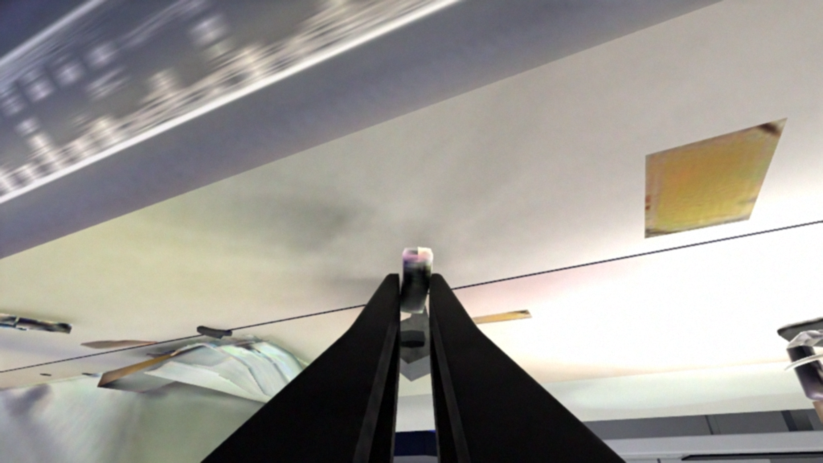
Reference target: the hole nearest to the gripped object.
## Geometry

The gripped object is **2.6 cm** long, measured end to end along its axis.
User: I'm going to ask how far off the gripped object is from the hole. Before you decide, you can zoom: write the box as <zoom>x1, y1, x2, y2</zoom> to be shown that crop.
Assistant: <zoom>330, 230, 480, 380</zoom>
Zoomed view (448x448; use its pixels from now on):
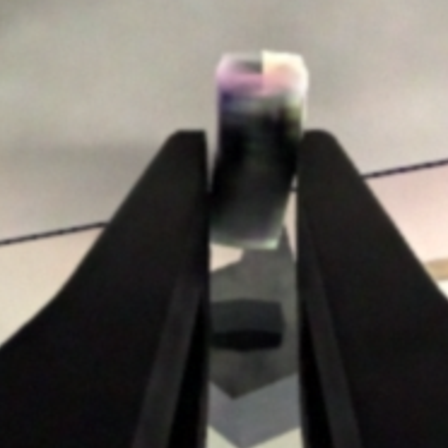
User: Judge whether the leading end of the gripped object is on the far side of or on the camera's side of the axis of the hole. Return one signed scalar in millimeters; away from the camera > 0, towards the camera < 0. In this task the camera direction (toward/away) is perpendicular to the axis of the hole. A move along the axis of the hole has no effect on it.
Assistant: 6.9
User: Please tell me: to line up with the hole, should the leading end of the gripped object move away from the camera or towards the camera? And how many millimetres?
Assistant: Towards, 6.9 mm
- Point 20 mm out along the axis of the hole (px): [236, 258]
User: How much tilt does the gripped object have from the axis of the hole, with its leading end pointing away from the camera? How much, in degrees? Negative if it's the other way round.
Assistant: -8
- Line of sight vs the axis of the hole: 17°
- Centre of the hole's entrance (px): [243, 324]
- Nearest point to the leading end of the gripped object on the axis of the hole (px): [240, 297]
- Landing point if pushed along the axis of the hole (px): [246, 258]
